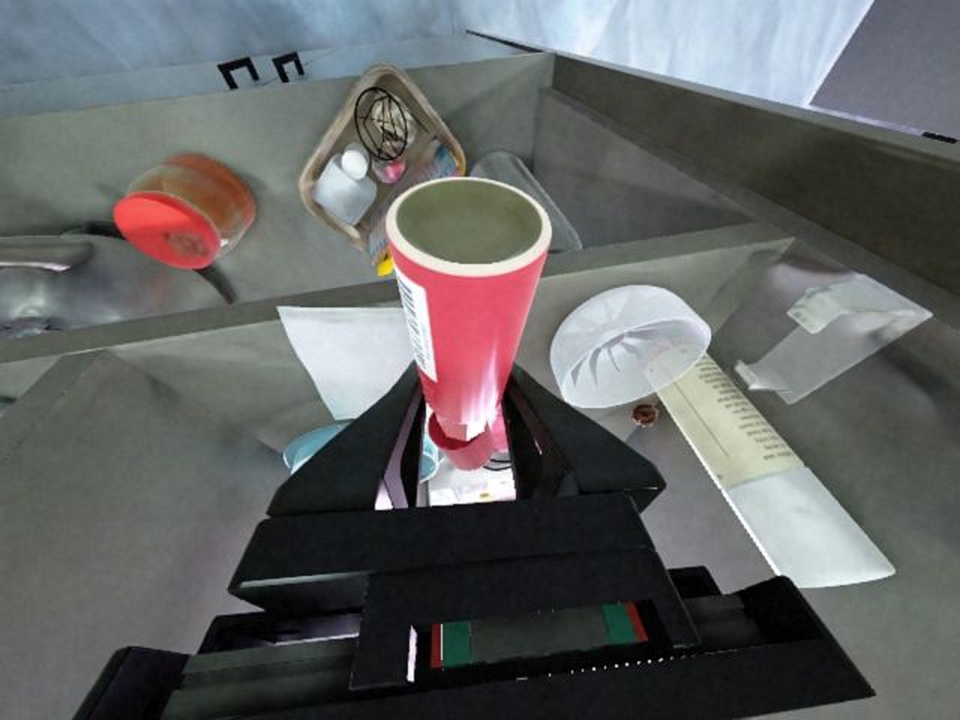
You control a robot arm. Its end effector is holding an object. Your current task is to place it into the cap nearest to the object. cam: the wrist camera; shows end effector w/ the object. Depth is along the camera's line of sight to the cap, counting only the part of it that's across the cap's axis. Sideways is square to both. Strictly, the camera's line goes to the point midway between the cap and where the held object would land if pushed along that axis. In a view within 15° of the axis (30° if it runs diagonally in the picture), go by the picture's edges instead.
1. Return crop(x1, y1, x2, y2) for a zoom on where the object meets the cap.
crop(300, 250, 550, 500)
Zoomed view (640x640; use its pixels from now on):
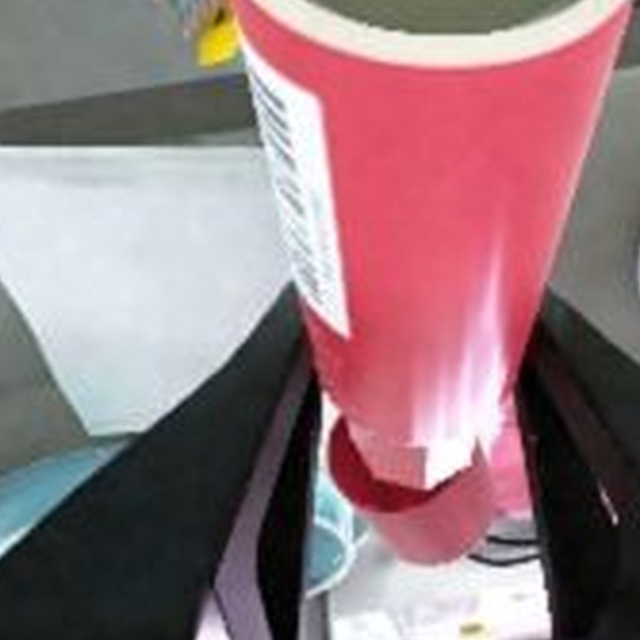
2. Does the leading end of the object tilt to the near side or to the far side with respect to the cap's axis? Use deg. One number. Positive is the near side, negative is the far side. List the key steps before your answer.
Leading end at (415, 425)
50 mm back along its center line: (419, 308)
If it were straight, that would be at (338, 280)
The difference has a component of 54.8 px to the near side
At about 4.57 px/mm, that's 54.8 / 4.57 = 12.0 mm
Its rear end leans asin(12.0 / 50) = 14° that way, so its leading end points to the far side
Answer: -14
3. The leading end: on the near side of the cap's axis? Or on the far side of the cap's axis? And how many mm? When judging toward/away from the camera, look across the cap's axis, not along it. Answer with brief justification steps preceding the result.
Leading end at (415, 425), cap at (398, 438)
Gap along the axis ≈ 5.4 mm
Pushed straight in, it lands at (422, 436)
Its miss has a component of 10.9 px to the near side
Scale that way ≈ 3.87 px/mm
Offset = 10.9 / 3.87 = 2.8 mm
Answer: 2.8 mm to the near side
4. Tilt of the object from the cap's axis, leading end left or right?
Left
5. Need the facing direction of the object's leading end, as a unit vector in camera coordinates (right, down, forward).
[-0.06, 0.54, 0.84]
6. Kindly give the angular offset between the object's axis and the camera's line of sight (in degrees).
21
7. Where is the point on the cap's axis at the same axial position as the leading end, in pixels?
(391, 427)
